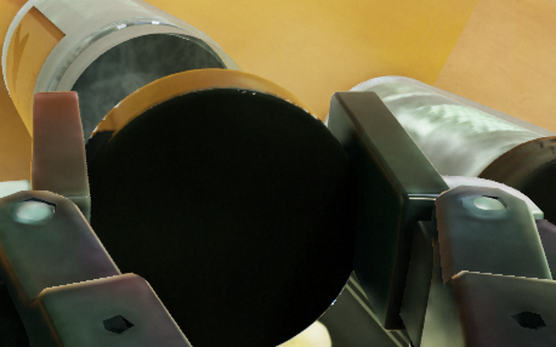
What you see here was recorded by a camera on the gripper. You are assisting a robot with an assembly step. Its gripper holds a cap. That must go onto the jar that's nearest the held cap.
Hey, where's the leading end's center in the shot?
(207, 201)

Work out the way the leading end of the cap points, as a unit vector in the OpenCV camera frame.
[-0.05, -0.28, 0.96]

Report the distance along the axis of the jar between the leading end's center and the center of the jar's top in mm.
34.4 mm

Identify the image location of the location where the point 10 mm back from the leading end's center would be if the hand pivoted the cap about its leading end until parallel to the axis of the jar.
(225, 220)

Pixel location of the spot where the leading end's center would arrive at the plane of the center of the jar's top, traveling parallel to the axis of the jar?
(156, 148)

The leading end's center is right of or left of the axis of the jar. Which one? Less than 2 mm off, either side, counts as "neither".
neither

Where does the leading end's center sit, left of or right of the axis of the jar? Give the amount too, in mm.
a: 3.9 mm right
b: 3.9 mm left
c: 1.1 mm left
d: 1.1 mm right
d

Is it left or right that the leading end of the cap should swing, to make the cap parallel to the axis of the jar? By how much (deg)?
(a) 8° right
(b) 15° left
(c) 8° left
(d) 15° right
c

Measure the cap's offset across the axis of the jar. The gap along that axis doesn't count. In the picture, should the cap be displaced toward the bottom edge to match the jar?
No

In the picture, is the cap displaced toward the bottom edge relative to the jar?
Yes

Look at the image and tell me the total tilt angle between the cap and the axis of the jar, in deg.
8°

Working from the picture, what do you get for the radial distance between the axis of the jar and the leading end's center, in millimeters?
4.5 mm
